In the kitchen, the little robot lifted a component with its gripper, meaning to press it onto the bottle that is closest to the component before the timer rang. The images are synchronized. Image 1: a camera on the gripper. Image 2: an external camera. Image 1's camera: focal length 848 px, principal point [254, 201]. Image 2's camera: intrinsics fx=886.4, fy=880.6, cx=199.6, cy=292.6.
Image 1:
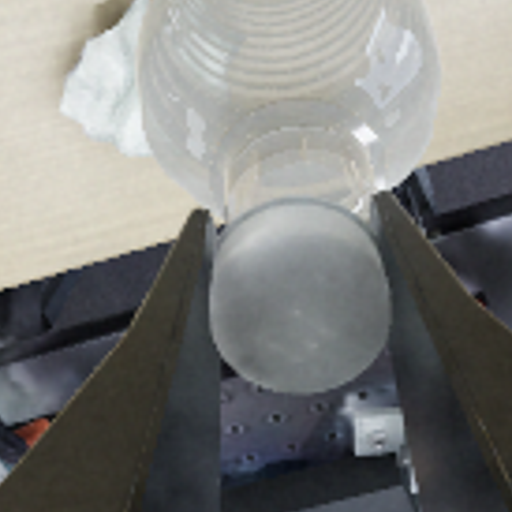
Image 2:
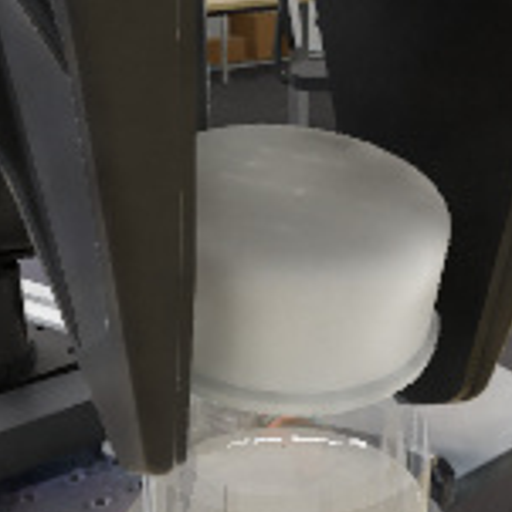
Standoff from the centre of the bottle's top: 9 mm
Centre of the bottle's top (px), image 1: [302, 217]
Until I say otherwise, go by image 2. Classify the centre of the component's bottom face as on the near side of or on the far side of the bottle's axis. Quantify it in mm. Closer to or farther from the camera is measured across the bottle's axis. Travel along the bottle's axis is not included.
Far side, 6 mm
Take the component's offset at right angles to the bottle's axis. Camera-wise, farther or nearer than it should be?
Farther
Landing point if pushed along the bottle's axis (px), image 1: [294, 246]
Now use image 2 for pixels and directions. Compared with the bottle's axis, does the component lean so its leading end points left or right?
Left
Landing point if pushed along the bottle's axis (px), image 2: [274, 393]
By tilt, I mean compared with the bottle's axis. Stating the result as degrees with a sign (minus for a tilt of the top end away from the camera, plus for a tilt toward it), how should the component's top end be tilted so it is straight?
-12.8°
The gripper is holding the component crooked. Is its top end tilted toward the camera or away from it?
toward
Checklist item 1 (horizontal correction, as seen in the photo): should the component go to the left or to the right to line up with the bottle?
Right
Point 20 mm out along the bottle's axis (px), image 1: [312, 298]
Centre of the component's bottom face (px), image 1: [297, 281]
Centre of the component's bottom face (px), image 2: [274, 307]
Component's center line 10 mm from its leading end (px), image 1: [299, 310]
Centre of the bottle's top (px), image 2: [284, 427]
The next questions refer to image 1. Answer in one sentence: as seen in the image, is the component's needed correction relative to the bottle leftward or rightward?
Its needed correction is rightward.
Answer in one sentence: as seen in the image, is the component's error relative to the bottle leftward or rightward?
Its error is leftward.
